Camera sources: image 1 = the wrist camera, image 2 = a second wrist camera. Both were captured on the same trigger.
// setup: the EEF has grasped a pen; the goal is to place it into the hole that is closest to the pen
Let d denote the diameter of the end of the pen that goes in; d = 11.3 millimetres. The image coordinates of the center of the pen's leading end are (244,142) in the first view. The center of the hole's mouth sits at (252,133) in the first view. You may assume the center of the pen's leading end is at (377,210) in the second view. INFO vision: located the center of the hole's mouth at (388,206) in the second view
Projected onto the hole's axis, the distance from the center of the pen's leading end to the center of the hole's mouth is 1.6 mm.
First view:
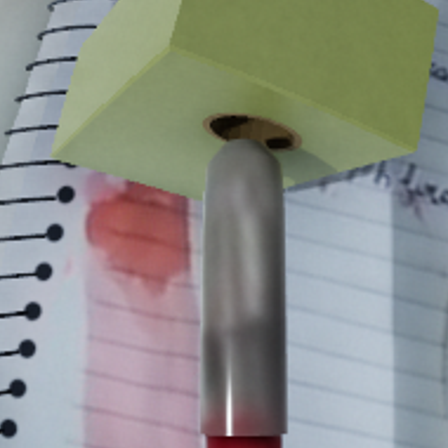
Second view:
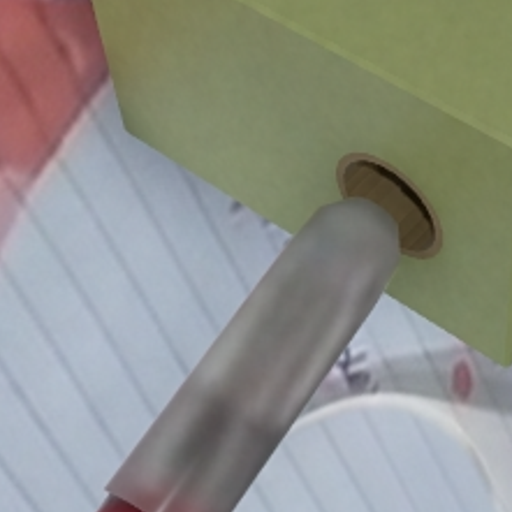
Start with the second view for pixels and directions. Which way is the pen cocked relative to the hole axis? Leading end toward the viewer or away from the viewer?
Toward
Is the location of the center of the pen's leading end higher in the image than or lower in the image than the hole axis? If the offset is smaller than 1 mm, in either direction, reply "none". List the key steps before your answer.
Leading end at (377,210), hole at (388,206)
Gap along the axis ≈ 1.6 mm
Pushed straight in, it lands at (386,200)
Its miss has a component of 5.2 px toward the top of the picture
Scale that way ≈ 9.55 px/mm
Offset = 5.2 / 9.55 = 0.5 mm
Answer: none
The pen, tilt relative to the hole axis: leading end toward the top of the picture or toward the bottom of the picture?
Up
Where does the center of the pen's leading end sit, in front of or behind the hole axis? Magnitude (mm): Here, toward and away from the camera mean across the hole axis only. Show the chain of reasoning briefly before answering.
The second view: leading end at (377,210), hole at (388,206)
The first view: leading end at (244,142), hole at (252,133)
Let g be the gap along the axis, d the offset away from the second view's camera, and s the offset downward in the second view
s ≈ -0.5 mm
In the second view it looks 1.1 mm out along the axis: 0.88 g + 0.47 d = 1.1
In the first view it looks -0.8 mm across the axis (right is positive): 0.61 d + 0.79 s = -0.8
Solving: g = 1.6 mm, d = -0.7 mm
Answer: In front, 0.7 mm
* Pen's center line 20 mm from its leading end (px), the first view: (243,281)
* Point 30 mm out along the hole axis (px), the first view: (208,340)
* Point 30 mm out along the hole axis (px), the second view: (195,397)
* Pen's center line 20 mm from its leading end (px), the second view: (268,362)
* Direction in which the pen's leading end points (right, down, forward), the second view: [0.59, -0.80, 0.15]
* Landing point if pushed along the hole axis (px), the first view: (246,131)
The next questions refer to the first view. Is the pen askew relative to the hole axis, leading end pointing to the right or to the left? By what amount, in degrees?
Left, 11°
